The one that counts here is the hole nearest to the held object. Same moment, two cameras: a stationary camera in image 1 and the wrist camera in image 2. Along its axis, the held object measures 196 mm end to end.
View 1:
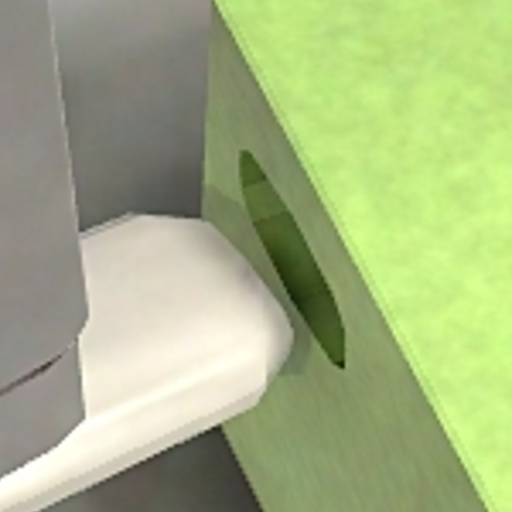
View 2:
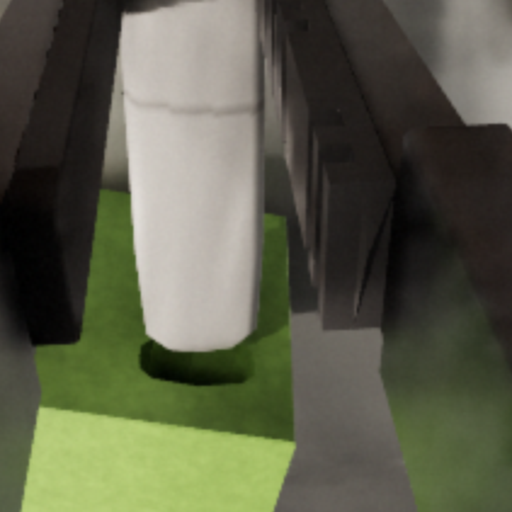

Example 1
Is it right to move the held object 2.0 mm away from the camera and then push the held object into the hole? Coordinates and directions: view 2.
Not yet. That move goes the wrong way. Swing the held object's back end 7° right and 7° away from the camera, pivoting on its leading end. Move the held object 2.0 mm toward the camera. Then guide it straight in.
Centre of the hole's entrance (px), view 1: x=291, y=258
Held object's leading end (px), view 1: x=255, y=281
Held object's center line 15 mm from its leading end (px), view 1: x=95, y=350
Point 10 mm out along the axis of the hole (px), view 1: x=177, y=297
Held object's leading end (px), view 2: x=201, y=340
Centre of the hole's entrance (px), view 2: x=197, y=360
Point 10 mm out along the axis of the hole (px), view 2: x=205, y=322
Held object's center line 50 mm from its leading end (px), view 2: x=198, y=130
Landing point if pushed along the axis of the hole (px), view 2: x=199, y=351
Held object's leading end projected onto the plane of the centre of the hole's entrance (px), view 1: x=289, y=269
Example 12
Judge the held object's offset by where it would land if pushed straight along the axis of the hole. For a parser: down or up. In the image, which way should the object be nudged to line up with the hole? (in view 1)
up
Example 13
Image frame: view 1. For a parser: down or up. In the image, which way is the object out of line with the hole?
down
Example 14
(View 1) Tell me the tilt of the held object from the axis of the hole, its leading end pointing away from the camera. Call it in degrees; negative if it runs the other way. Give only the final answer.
9
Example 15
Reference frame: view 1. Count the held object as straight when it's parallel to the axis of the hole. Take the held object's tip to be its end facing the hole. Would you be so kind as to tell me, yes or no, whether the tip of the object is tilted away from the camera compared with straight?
Yes
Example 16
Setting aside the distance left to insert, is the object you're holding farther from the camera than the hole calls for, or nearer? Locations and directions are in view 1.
Farther
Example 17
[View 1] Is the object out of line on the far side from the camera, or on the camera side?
On the far side from the camera, 1.8 mm.
